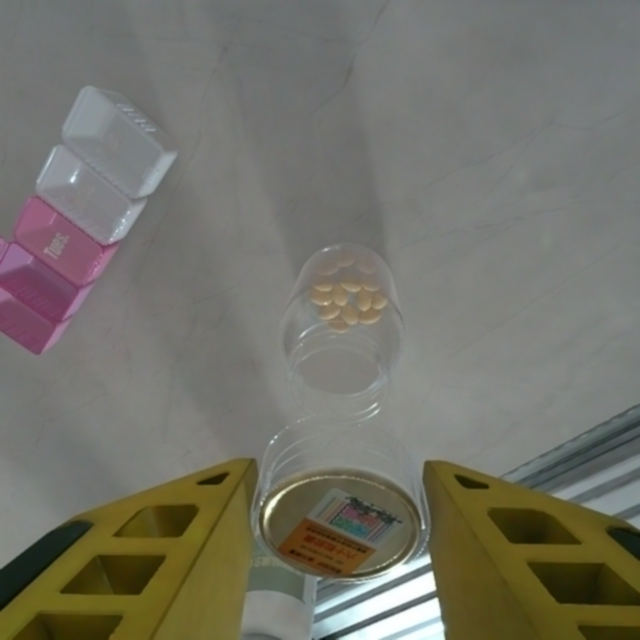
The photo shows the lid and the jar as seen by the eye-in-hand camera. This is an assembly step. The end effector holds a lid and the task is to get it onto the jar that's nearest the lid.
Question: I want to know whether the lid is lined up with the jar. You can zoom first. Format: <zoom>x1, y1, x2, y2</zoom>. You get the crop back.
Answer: <zoom>210, 320, 490, 600</zoom>
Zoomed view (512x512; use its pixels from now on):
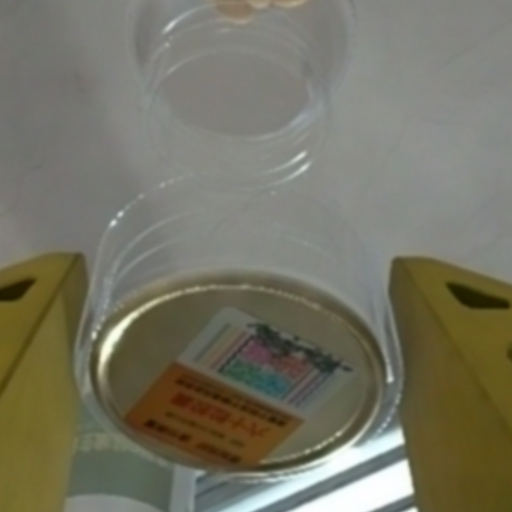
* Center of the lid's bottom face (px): (237, 282)
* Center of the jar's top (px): (231, 126)
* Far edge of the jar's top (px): (226, 201)
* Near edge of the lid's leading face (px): (246, 169)
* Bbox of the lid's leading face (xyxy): [96, 169, 382, 378]
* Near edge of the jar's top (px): (237, 41)
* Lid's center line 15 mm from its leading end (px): (235, 384)
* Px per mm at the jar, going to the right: 5.8
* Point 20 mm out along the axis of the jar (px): (224, 205)
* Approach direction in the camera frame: [0.09, -0.42, 0.90]
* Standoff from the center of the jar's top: 30.7 mm
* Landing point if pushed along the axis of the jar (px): (245, 144)

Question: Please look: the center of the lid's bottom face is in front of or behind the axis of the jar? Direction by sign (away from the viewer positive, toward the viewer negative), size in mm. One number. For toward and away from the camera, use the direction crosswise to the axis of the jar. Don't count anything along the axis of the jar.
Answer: 3.7

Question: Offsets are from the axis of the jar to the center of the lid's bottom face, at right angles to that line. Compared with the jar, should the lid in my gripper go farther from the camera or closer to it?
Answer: It should go closer to the camera.

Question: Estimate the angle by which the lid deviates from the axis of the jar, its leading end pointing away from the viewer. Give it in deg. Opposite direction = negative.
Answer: 0

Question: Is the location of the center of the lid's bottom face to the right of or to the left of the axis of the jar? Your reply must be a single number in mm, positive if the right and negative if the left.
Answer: 2.5

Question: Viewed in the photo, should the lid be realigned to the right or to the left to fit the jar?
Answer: Left
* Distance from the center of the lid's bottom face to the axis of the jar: 4.5 mm
